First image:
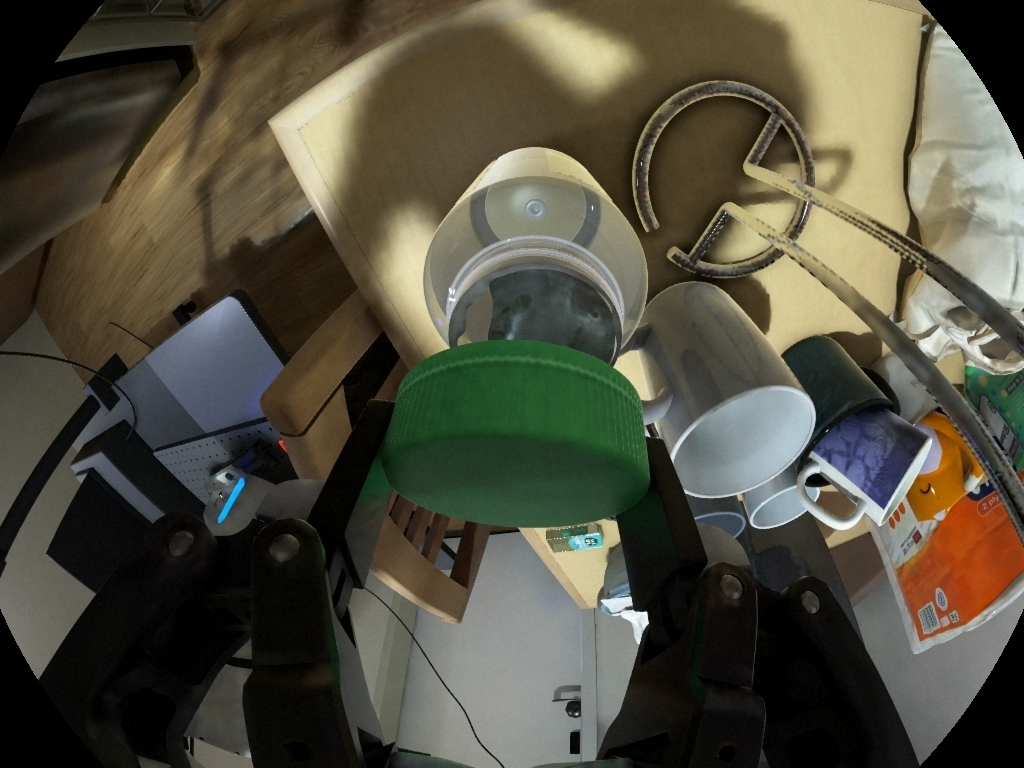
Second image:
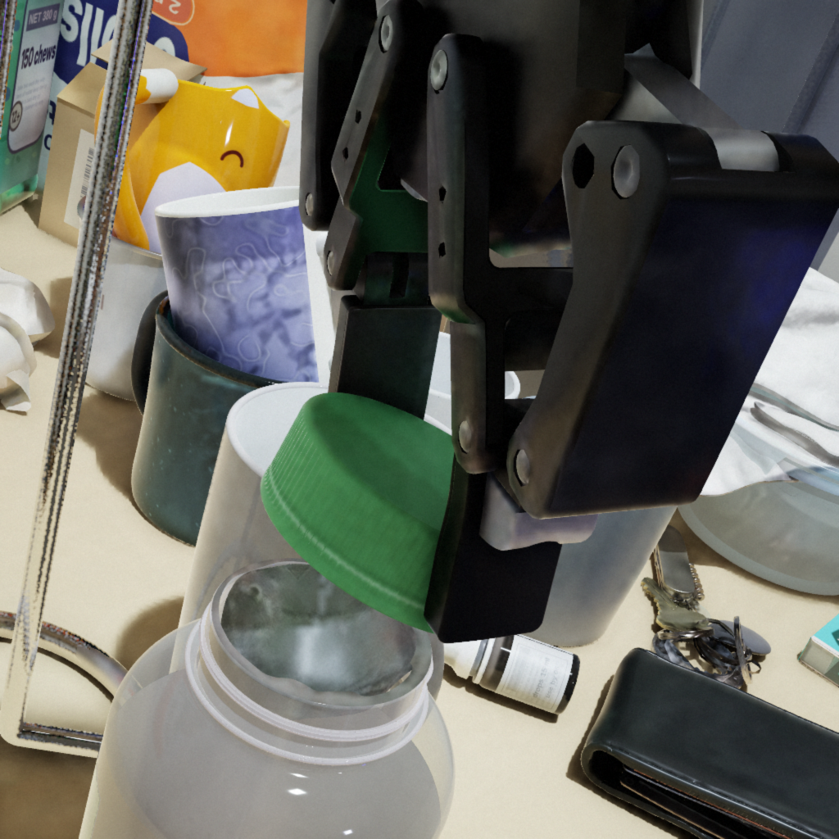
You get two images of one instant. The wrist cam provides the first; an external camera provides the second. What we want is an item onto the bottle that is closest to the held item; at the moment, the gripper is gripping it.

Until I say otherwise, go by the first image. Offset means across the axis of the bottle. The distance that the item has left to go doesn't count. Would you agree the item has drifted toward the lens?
No
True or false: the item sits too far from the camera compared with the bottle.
True
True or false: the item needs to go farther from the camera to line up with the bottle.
False
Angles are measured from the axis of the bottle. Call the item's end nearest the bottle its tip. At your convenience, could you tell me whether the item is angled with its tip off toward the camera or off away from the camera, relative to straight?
Toward
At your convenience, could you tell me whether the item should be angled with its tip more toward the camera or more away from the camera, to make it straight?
Away
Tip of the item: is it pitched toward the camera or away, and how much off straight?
Toward, 14.5°
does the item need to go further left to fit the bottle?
no
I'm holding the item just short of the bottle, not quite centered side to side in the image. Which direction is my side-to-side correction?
Rightward.
